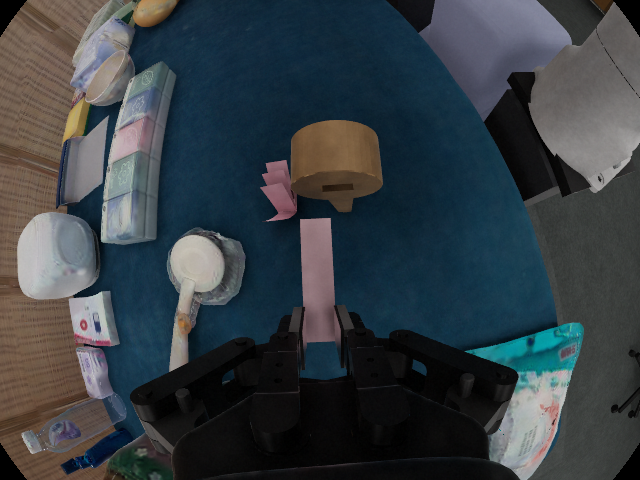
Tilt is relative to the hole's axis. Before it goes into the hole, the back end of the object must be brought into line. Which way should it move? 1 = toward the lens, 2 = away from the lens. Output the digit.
2
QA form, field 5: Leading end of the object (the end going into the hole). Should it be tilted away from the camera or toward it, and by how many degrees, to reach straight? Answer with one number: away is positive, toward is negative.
-4°
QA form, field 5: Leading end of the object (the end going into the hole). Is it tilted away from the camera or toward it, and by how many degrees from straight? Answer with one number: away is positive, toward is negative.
4°
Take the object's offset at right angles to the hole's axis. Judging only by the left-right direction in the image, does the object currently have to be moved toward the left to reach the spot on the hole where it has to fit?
No
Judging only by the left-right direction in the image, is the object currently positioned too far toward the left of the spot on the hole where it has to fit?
Yes
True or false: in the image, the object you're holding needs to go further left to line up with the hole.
False
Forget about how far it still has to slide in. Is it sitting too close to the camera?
Yes
